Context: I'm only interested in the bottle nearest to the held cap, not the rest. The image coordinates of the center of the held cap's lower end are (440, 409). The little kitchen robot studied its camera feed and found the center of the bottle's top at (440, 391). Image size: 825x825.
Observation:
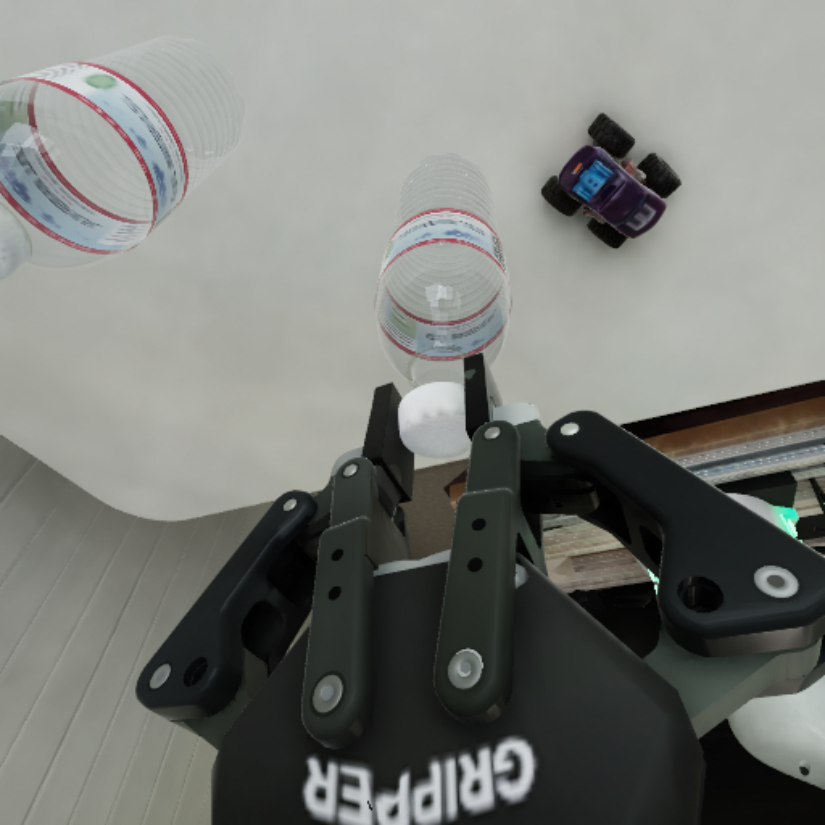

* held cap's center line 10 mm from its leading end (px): (442, 433)
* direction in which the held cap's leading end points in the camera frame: [-0.03, -0.77, 0.64]
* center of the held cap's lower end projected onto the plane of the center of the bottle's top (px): (440, 372)
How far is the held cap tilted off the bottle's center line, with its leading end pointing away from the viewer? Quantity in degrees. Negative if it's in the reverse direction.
-6
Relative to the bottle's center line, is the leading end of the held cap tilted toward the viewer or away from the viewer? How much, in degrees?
toward, 6 deg
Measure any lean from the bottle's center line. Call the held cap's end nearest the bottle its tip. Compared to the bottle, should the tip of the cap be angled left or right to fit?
Right.
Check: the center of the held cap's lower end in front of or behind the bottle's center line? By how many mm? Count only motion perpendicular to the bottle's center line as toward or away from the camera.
in front, 9.2 mm
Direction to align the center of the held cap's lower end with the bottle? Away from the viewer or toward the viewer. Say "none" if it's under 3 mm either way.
away
